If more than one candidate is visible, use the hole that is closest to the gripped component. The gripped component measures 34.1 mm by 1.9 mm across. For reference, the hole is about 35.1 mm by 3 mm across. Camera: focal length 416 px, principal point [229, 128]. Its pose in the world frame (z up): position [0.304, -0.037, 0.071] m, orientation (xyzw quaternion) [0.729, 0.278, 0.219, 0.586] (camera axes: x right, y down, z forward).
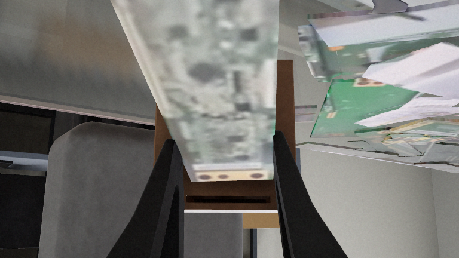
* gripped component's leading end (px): [232, 178]
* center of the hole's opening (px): [228, 199]
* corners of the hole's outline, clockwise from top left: [186, 195], [270, 195], [270, 203], [186, 202]
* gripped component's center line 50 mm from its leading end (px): [220, 119]
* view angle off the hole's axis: 3°
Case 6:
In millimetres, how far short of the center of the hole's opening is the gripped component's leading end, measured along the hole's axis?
Hard to tell from nearly end-on: probably 0 to 17 mm. A look from the side would settle it.
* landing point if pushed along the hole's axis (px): [232, 179]
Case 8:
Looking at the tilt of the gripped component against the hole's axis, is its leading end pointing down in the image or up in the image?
down
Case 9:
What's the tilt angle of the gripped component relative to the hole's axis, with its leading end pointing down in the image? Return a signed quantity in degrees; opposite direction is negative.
16
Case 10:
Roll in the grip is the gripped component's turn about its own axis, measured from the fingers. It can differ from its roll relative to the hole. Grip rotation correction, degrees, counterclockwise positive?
+2°
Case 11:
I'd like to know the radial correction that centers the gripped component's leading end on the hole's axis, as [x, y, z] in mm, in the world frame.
[-1.2, -1.1, 8.5]
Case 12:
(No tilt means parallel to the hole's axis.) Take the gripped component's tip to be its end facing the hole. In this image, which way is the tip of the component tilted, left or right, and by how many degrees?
Right, 3 degrees
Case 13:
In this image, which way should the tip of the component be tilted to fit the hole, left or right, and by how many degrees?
Left, 3 degrees
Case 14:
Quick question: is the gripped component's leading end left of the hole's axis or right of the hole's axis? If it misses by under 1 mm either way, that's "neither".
right
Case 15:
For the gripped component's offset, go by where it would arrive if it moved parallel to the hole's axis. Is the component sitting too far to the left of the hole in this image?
No
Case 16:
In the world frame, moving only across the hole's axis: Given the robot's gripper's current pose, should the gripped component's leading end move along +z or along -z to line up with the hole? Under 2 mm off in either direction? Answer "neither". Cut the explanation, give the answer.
+z
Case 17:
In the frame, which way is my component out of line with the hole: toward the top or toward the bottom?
top
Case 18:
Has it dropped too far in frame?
No
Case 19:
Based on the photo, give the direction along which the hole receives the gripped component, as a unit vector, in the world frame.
[0.68, -0.73, 0.00]
